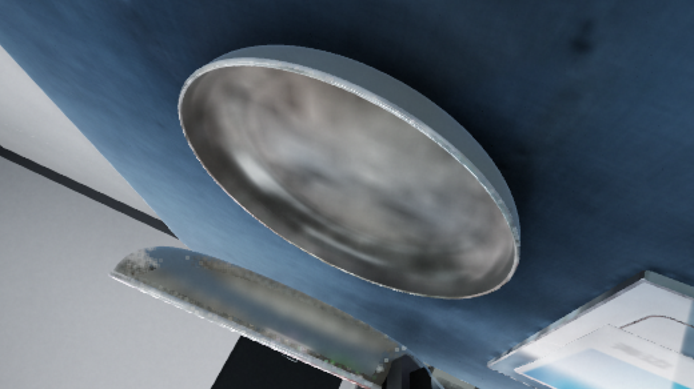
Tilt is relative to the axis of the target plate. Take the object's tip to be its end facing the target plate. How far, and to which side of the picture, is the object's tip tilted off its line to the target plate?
3° to the left

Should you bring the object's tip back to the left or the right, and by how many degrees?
The right, 3°

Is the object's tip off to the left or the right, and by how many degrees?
The left, 3°

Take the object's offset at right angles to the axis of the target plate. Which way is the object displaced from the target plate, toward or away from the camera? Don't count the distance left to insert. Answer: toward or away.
away

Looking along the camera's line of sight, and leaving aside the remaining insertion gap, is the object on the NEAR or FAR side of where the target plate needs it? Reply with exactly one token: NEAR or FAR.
FAR

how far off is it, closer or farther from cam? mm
farther, 24.1 mm

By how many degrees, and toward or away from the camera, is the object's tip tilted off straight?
4 degrees, toward the camera.

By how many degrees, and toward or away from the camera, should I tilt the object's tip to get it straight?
4 degrees, away from the camera.
